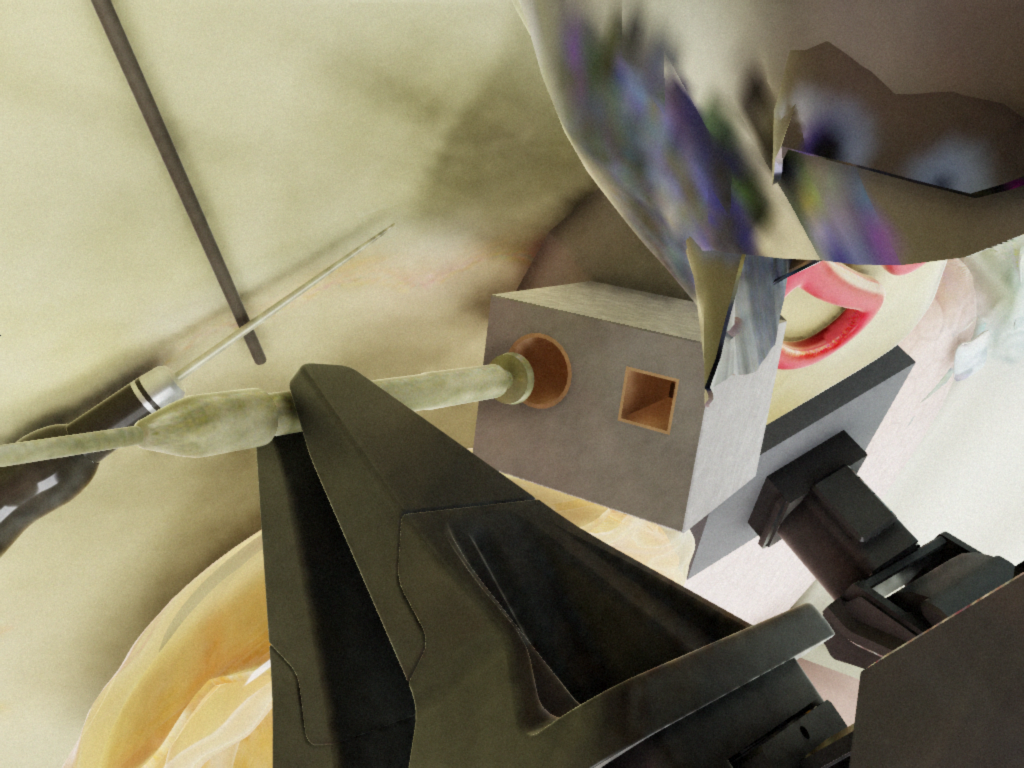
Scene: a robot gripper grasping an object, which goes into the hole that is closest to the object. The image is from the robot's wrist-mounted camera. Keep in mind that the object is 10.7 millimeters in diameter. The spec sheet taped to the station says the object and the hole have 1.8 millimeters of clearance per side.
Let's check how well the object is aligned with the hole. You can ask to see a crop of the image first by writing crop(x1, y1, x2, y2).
crop(410, 250, 650, 490)
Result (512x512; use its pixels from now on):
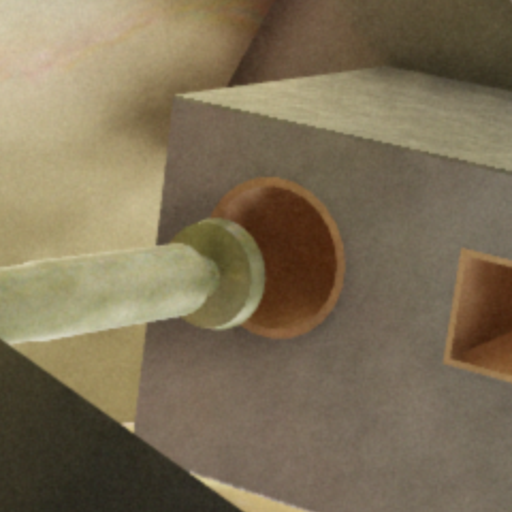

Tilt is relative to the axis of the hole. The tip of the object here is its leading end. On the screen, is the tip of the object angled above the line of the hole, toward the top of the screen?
No

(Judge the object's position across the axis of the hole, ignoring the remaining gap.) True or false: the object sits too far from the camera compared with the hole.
True

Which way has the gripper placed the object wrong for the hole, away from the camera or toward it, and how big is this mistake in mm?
Away from the camera, 2.2 mm.
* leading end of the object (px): x=227, y=272
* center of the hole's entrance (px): x=272, y=258
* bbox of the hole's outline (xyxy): [210, 186, 336, 329]
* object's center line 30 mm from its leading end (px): x=39, y=300
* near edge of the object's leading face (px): x=271, y=259
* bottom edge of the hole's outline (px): x=292, y=328
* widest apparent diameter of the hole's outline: 145 px
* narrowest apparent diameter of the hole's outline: 124 px
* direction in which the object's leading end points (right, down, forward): [0.53, -0.09, 0.84]
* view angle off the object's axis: 32 deg

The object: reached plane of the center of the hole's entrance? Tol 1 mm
no
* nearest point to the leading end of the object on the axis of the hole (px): x=245, y=266
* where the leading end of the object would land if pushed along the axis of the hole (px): x=254, y=264
